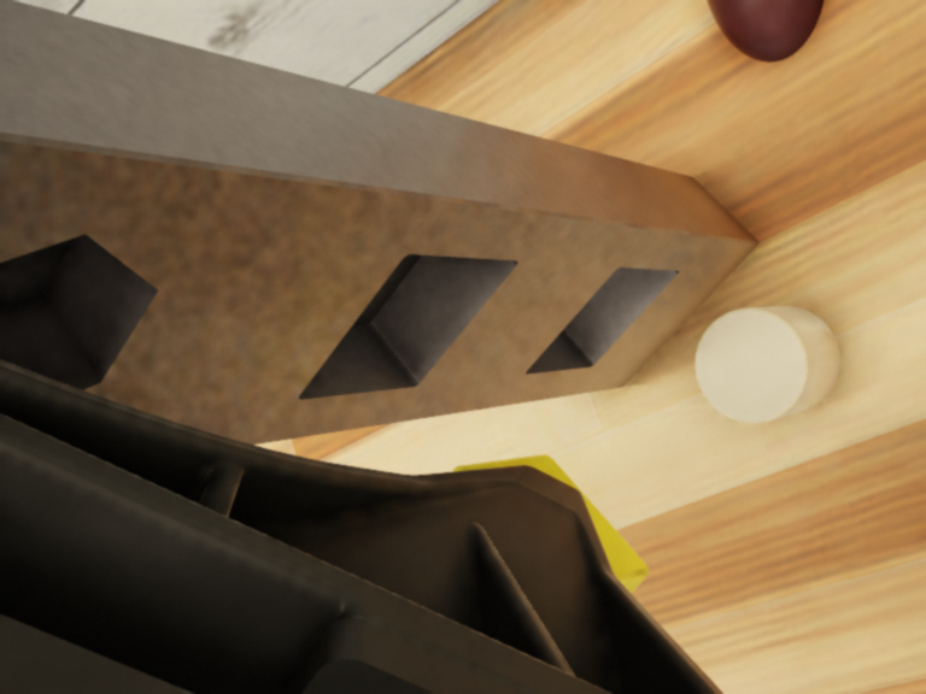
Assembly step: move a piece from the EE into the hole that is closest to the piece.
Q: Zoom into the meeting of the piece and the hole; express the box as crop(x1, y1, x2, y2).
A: crop(170, 150, 660, 640)
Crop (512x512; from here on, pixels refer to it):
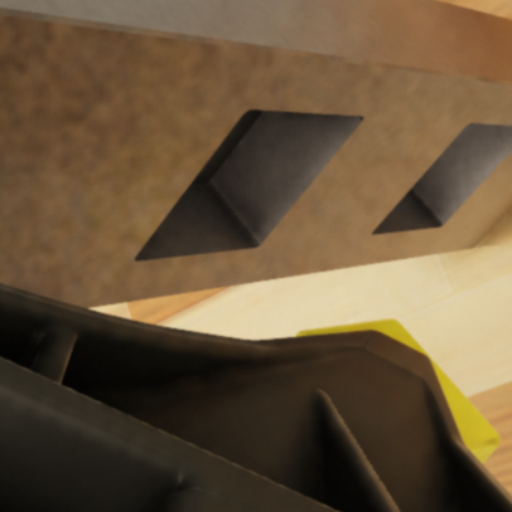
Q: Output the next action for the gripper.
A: Tilt the piece's rear end 7.8 degrees further from the camera, pivoting on its leading end. Move the piece 14 mm to the right and 13 mm nearer to the camera. Then push it straight in.
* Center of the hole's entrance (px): (253, 186)
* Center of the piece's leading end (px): (303, 378)
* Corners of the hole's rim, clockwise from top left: (247, 109), (366, 116), (258, 247), (131, 261)
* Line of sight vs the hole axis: 65.5 degrees
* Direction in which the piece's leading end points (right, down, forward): [-0.57, -0.66, 0.49]
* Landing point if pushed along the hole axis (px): (210, 256)
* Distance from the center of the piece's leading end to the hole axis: 19 mm
